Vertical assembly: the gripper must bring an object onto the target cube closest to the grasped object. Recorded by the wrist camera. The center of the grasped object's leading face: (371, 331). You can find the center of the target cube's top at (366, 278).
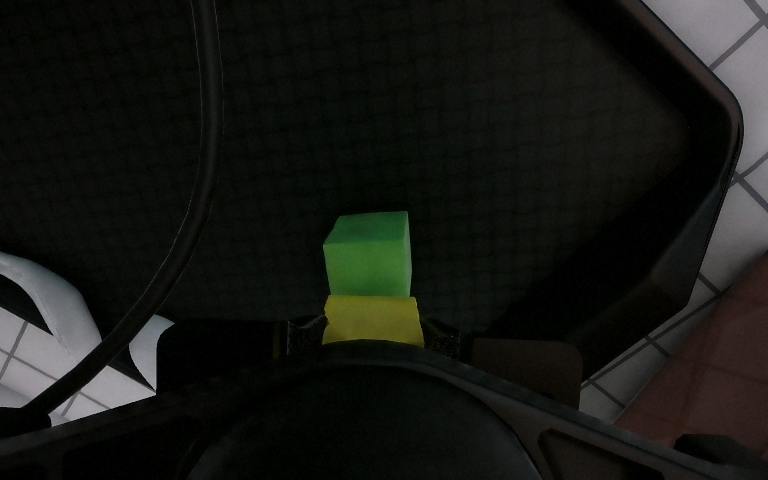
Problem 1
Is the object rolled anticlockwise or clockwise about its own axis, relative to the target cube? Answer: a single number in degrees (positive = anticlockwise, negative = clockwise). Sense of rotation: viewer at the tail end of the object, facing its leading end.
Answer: -7.2
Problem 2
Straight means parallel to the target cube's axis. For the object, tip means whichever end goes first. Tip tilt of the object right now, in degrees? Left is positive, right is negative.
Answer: +4.4°
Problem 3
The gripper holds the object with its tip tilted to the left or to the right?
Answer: The tip is tilted to the left.
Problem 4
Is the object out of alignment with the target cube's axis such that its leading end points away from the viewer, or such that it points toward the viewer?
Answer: away
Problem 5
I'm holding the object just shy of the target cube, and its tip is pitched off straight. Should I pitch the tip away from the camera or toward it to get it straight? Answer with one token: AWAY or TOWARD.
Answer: TOWARD
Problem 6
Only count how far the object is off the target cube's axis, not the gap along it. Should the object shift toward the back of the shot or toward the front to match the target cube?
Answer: Toward the front
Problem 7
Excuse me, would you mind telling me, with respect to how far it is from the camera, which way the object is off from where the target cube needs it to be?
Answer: Too far from the camera
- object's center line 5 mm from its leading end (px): (371, 338)
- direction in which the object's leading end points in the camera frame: [-0.02, -0.28, 0.96]
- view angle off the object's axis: 29.4 degrees
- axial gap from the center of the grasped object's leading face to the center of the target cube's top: 15.5 mm
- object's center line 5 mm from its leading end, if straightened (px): (369, 339)
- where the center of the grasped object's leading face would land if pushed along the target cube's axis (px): (375, 310)
